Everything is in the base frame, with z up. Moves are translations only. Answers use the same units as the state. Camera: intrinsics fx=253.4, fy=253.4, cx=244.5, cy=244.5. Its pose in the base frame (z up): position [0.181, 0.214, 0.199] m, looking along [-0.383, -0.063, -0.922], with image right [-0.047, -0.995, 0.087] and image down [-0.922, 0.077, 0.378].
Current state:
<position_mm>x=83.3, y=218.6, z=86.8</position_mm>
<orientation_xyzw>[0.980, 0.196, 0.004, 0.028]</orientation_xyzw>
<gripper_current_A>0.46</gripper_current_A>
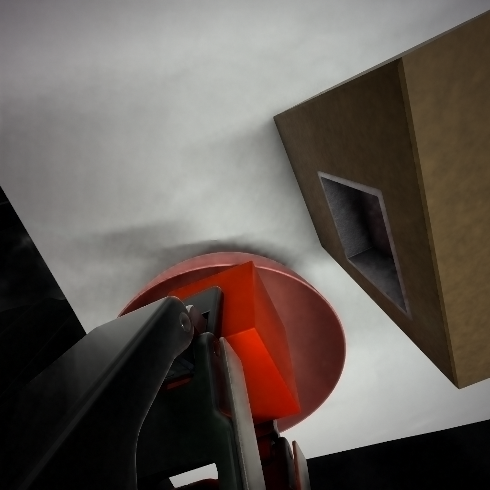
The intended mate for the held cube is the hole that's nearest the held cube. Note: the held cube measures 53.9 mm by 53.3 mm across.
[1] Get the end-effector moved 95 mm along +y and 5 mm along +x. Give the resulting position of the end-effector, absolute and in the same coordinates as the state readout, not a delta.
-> x=88.3, y=313.6, z=86.8
